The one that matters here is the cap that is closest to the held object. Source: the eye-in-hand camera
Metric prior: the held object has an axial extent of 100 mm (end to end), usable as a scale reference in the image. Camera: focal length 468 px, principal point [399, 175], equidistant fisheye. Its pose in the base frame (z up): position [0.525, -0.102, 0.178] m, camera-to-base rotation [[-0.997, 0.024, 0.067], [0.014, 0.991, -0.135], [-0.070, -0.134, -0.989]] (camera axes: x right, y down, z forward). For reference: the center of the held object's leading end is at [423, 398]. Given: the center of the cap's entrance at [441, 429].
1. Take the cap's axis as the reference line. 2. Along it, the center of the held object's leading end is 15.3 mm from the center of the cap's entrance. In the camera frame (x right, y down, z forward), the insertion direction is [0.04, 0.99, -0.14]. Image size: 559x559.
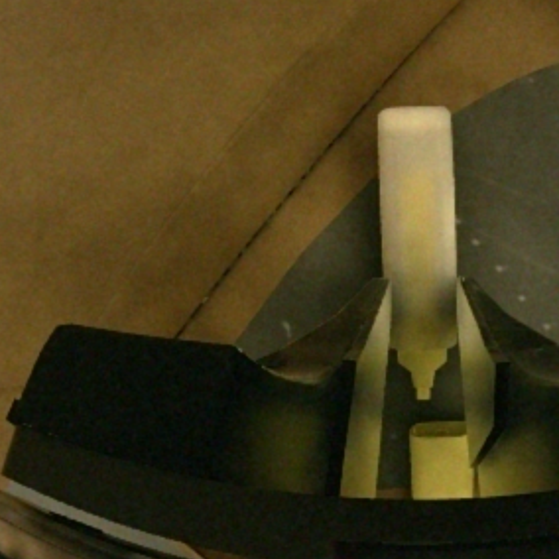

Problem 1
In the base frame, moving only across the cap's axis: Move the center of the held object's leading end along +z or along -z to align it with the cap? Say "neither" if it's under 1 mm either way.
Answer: -z
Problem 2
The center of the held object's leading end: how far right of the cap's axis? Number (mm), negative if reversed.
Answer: -6.3
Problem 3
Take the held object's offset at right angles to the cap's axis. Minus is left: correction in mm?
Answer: 6.3 mm
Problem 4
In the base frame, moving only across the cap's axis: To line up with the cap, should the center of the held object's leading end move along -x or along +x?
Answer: -x
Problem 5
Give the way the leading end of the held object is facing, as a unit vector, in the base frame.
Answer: [-0.01, 0.98, -0.19]
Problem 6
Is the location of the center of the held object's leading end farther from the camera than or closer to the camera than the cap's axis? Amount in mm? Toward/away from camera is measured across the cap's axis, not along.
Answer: closer, 6.5 mm
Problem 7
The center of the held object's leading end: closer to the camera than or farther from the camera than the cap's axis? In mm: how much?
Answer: closer, 6.5 mm
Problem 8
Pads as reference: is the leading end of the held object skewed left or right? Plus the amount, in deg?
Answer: right, 1°
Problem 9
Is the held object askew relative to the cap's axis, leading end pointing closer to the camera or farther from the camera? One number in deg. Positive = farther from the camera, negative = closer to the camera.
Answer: 11
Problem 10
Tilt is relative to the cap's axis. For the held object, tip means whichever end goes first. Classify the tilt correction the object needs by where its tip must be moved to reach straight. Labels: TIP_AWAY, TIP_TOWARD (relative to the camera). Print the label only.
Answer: TIP_TOWARD
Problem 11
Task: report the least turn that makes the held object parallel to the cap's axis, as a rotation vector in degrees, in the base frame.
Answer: [11, 0, 1]
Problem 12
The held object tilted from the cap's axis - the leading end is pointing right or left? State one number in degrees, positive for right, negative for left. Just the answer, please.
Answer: -1
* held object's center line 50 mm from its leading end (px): [419, 264]
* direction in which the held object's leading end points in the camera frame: [0.04, 1.00, 0.06]
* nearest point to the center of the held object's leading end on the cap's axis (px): [440, 392]
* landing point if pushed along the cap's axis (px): [424, 436]
